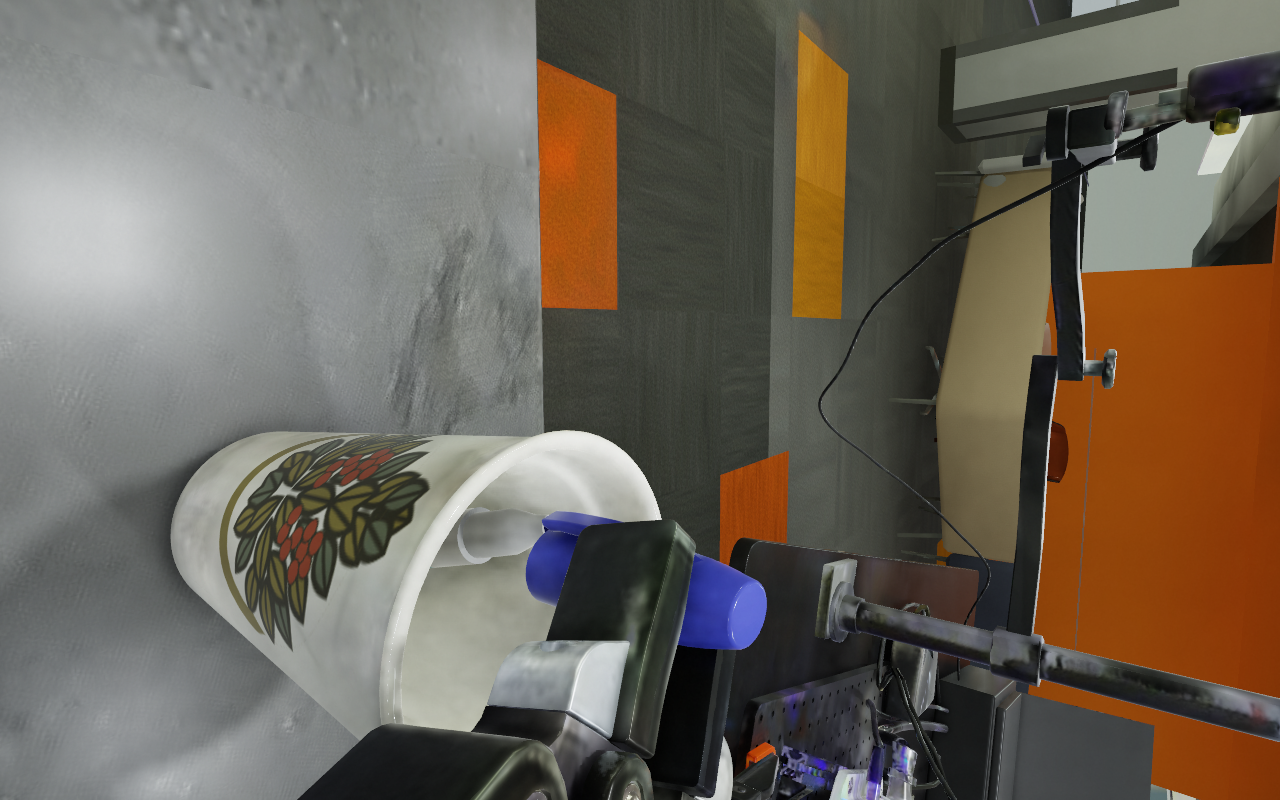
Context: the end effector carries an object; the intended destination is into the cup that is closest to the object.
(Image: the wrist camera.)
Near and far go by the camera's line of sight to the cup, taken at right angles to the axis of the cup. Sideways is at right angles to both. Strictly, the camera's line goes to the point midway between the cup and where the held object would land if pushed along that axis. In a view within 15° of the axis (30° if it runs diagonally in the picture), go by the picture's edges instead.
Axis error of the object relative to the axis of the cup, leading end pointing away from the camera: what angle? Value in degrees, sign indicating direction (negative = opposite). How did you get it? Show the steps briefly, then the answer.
If it were straight, the object would be seen about 49° from end-on
It's seen about 44° from end-on
Its rear end leans 49 - 44 = 5° nearer to the camera, so its leading end points further from the camera
Answer: 5
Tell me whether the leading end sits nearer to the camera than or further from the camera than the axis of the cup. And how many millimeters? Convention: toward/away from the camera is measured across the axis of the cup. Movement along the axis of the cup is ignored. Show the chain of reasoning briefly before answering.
Leading end at (556, 563), cup at (560, 622)
Gap along the axis ≈ 3.7 mm
Pushed straight in, it lands at (544, 560)
Its miss has a component of 34.9 px nearer to the camera
Scale that way ≈ 2.81 px/mm
Offset = 34.9 / 2.81 = 12.4 mm
Answer: nearer, 12.4 mm
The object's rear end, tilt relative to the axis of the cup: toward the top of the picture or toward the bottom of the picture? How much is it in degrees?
0 degrees
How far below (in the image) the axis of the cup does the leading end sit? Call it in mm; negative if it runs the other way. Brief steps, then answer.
Leading end at (556, 563), cup at (560, 622)
Gap along the axis ≈ 3.7 mm
Pushed straight in, it lands at (544, 560)
Its miss has a component of 54.5 px toward the top of the picture
Scale that way ≈ 4.52 px/mm
Offset = 54.5 / 4.52 = 12.1 mm
Answer: -12.1
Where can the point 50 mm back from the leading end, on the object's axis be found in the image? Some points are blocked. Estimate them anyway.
(749, 616)
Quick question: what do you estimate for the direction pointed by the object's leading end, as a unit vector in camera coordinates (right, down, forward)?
[-0.76, -0.02, 0.65]
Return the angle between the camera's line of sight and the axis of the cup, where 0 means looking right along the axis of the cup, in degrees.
51 degrees
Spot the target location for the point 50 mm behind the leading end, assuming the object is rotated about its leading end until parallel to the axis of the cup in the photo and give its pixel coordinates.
(758, 620)
